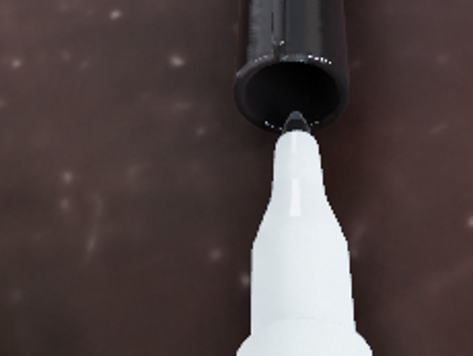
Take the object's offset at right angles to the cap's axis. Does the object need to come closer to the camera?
Yes.
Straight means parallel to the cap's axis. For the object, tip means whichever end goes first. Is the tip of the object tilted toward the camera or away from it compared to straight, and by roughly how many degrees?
Away from the camera, 11°
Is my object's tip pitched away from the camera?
Yes.
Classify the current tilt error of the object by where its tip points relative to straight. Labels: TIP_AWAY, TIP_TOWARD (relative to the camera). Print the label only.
TIP_AWAY
